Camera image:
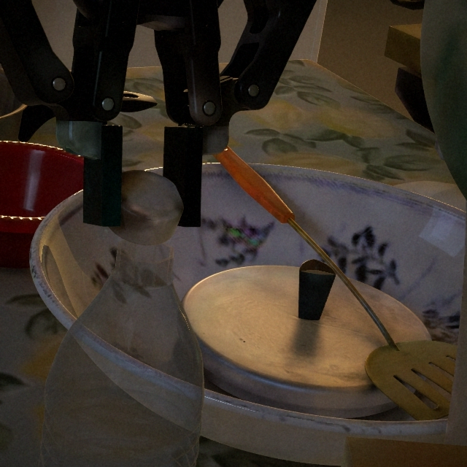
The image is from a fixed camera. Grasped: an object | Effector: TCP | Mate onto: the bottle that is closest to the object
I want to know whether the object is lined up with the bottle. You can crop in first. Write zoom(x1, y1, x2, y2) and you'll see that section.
zoom(60, 160, 200, 300)
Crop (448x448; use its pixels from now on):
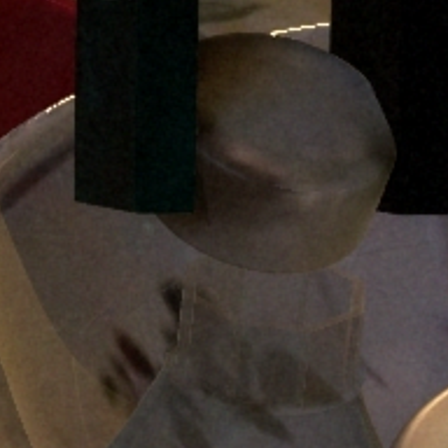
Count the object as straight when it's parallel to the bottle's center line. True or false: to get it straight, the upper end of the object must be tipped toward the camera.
False
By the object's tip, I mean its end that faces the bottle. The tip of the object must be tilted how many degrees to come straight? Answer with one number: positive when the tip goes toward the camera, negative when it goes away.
+16°
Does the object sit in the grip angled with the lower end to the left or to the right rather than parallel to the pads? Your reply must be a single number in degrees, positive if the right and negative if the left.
0
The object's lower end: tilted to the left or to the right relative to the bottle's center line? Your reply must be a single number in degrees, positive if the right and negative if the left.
-10
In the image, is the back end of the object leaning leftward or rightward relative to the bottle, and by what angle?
Rightward, 10°
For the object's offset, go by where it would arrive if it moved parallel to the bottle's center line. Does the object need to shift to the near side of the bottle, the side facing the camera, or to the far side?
far
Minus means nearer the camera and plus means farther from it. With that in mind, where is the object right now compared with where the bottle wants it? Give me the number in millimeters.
-5 mm
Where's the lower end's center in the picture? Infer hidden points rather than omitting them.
(251, 195)
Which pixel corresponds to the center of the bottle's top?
(274, 287)
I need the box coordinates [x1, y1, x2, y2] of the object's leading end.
[132, 113, 367, 279]
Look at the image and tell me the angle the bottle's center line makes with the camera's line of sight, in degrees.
64
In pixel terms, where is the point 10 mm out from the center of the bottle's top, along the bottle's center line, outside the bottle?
(283, 211)
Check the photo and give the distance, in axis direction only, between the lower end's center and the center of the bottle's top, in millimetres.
14
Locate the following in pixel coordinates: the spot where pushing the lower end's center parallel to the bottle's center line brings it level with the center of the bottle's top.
(238, 300)
